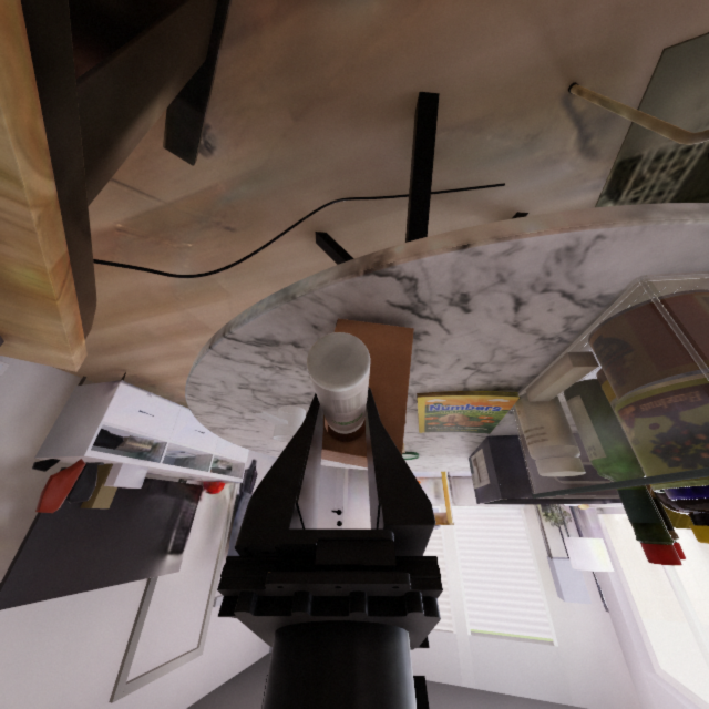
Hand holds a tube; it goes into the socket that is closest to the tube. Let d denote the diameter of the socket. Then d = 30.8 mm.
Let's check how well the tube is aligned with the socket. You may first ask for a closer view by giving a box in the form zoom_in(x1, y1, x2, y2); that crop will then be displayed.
zoom_in(260, 330, 420, 490)
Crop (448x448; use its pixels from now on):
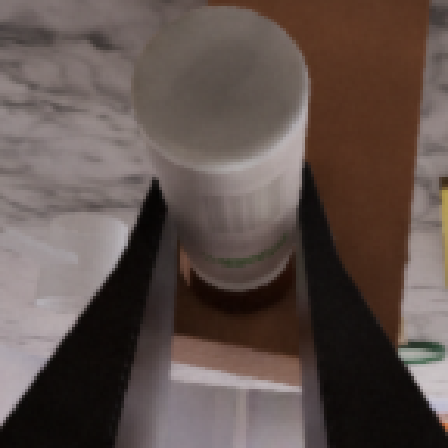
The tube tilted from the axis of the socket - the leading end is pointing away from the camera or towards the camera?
Away
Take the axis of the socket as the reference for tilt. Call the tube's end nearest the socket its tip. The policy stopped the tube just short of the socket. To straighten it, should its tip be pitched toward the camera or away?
Its tip should be pitched toward the camera.
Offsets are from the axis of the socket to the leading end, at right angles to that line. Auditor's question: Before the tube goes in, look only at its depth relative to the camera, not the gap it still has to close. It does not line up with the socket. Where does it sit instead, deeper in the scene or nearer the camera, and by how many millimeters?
Deeper in the scene, 2.8 mm
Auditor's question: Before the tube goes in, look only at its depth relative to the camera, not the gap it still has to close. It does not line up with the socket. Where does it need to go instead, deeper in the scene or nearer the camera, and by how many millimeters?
Nearer the camera, 2.8 mm
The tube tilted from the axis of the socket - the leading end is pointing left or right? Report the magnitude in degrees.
Left, 1°
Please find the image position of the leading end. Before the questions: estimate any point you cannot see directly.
(238, 234)
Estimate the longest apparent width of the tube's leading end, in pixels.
113 px
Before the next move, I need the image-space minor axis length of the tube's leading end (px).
109 px
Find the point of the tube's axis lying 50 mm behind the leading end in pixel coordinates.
(229, 156)
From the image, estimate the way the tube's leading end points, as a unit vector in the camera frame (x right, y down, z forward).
[0.01, 0.49, 0.87]
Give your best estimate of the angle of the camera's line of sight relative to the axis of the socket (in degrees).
17°
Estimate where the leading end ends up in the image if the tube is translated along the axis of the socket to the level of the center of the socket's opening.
(240, 241)
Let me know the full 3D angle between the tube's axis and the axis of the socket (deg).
2°
